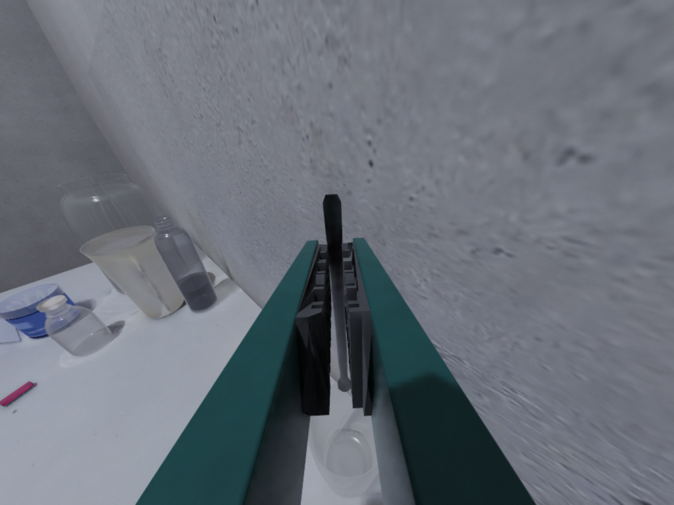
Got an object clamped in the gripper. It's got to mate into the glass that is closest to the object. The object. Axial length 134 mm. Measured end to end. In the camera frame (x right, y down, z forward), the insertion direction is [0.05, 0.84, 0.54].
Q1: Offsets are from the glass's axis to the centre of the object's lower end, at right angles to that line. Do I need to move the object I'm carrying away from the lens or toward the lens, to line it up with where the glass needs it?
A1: I need to move it away from the lens.
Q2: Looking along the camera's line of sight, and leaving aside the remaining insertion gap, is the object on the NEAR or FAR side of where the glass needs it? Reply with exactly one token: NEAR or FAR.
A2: NEAR
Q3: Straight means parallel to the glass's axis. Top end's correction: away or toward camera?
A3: away
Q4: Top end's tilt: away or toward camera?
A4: toward
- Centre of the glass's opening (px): (347, 422)
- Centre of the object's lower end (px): (344, 391)
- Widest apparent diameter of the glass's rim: 95 px
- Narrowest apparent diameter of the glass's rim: 79 px
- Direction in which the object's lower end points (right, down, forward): [0.05, 0.82, 0.57]
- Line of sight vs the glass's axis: 19°
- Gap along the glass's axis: 64.4 mm
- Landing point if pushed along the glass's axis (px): (347, 430)
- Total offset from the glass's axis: 5.6 mm
